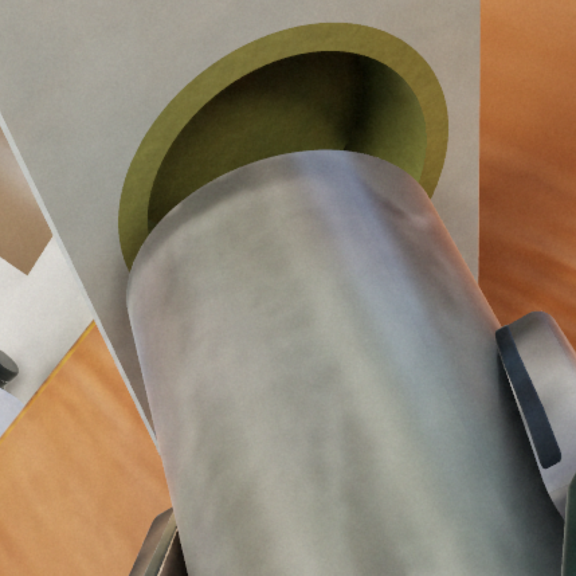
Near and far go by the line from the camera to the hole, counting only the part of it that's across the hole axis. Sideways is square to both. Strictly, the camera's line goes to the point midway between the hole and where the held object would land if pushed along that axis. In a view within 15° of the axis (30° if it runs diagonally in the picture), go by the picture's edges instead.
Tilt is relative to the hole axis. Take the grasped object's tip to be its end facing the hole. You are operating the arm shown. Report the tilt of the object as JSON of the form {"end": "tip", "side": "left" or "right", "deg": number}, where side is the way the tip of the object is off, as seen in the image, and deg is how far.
{"end": "tip", "side": "right", "deg": 10}

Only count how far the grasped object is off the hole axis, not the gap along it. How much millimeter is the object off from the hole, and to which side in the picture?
7.9 mm to the left

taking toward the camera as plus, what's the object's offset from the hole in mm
-0.7 mm
